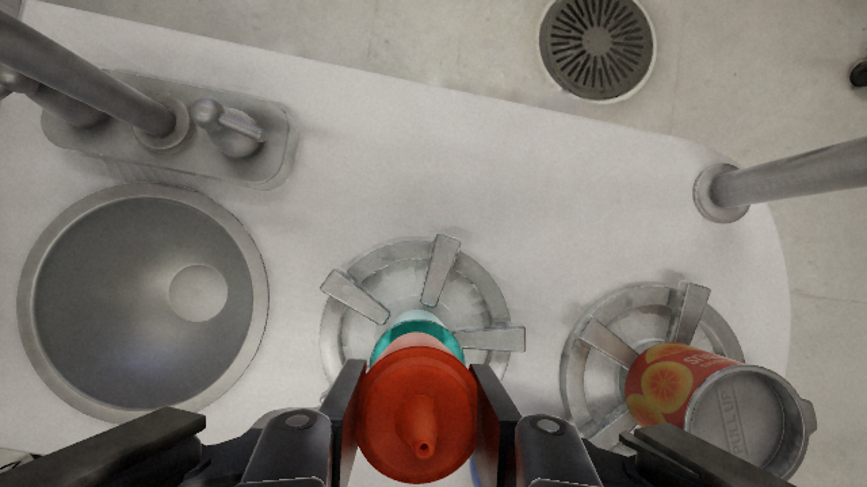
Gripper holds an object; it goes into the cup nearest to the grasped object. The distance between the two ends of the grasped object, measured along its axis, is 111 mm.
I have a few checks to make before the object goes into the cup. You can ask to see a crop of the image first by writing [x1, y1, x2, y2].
[310, 247, 550, 487]
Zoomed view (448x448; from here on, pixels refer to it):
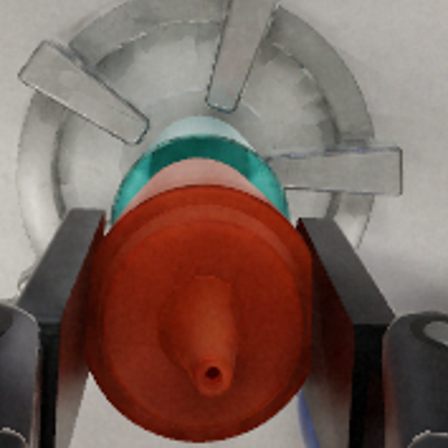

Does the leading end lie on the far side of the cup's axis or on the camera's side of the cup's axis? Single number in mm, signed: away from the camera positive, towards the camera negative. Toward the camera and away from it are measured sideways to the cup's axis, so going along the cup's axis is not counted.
-0.4
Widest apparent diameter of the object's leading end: 139 px
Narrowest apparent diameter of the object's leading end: 132 px

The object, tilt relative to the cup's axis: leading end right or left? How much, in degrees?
0 degrees
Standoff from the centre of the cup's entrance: 3.4 mm
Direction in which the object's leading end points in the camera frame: [-0.05, 0.18, 0.98]
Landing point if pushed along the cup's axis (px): x=198, y=222
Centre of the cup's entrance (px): x=200, y=224

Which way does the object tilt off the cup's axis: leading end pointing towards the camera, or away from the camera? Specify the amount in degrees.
Away, 9 degrees

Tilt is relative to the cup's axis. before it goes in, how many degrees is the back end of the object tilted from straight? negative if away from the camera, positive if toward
+9°
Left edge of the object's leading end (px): x=131, y=228
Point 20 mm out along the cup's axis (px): x=201, y=249
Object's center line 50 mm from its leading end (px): x=199, y=264
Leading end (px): x=198, y=226
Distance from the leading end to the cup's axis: 0.8 mm
